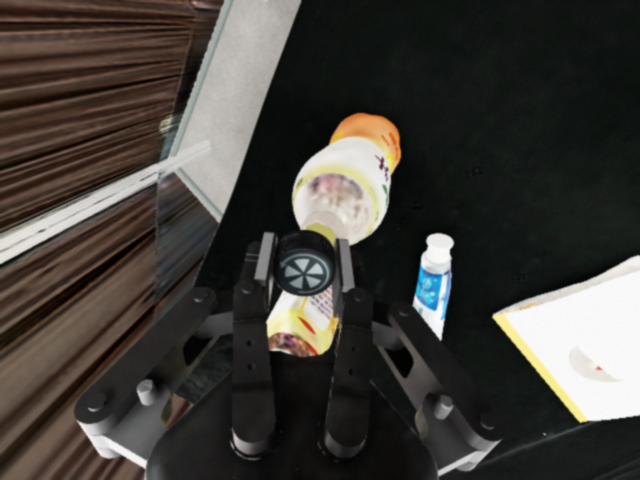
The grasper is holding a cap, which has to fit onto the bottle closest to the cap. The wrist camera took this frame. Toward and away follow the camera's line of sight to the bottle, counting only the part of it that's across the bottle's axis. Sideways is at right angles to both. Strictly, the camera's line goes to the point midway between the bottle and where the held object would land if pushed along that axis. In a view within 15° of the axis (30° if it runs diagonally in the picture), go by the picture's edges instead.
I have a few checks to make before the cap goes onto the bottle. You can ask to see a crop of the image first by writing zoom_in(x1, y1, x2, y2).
zoom_in(250, 200, 360, 310)
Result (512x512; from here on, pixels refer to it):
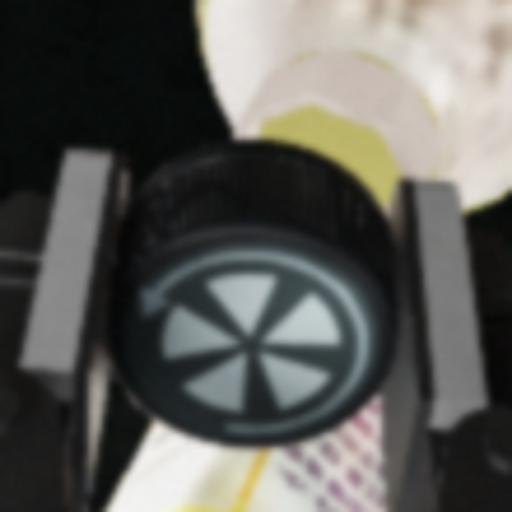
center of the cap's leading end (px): (255, 255)
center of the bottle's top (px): (320, 187)
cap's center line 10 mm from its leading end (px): (253, 309)
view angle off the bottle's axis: 34°
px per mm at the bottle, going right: 8.2
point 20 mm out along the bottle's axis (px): (273, 277)
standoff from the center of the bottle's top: 16.5 mm
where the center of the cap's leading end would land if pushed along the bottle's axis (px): (295, 183)

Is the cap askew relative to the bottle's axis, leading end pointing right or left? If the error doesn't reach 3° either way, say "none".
left

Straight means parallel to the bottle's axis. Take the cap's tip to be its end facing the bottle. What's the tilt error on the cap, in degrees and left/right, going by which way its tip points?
15° left

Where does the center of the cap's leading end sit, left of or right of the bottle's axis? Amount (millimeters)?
2.9 mm left

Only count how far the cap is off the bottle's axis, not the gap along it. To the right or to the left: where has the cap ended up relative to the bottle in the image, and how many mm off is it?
To the left, 2.9 mm
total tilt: 15°
